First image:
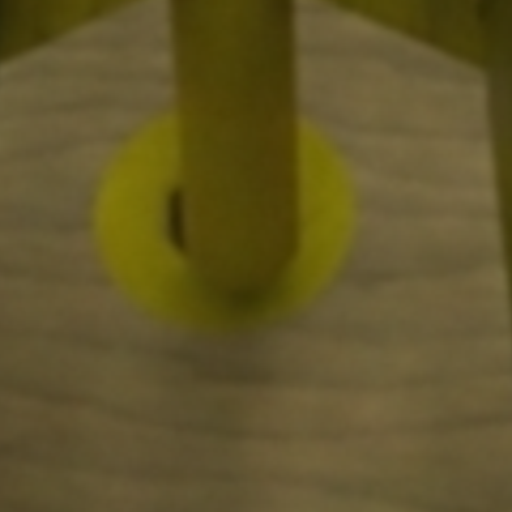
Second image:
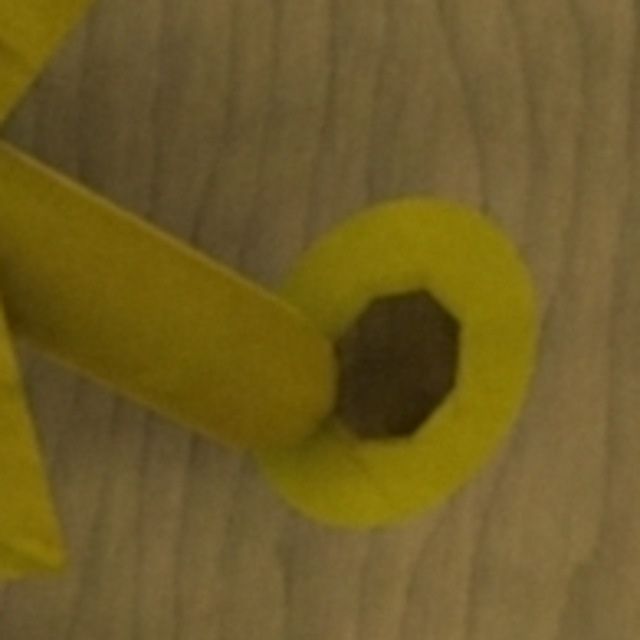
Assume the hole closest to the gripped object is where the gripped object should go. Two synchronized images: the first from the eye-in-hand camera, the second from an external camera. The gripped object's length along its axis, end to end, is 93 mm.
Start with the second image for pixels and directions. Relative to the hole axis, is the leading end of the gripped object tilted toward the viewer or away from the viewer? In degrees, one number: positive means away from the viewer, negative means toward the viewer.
3
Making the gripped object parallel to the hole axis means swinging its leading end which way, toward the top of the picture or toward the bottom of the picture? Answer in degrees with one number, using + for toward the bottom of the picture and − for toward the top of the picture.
-2
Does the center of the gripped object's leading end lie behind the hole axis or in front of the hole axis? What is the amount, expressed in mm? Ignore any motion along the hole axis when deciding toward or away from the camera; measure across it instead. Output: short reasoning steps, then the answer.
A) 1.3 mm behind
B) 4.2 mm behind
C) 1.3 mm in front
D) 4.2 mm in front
The second image: leading end at [290, 391], hole at [382, 360]
The first image: leading end at [244, 253], hole at [225, 209]
Let g be the gap along the axis, d the offset away from the second image's camera, and s the offset downward in the second image
s ≈ 4.7 mm
In the second image it looks 4.6 mm out along the axis: 0.65 g + 0.76 d - 0.02 s = 4.6
In the first image it looks -3.7 mm out along the axis: 0.57 g - 0.68 d - 0.45 s = -3.7
Solving: g = 2.3 mm, d = 4.2 mm
Final answer: B
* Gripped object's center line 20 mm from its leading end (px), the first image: [237, 95]
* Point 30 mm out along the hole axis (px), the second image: [92, 220]
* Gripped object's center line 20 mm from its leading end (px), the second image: [114, 298]
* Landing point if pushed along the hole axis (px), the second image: [310, 400]
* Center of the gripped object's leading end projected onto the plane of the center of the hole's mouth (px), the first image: [245, 268]
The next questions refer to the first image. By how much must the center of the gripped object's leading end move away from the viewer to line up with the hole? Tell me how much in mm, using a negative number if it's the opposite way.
6.1
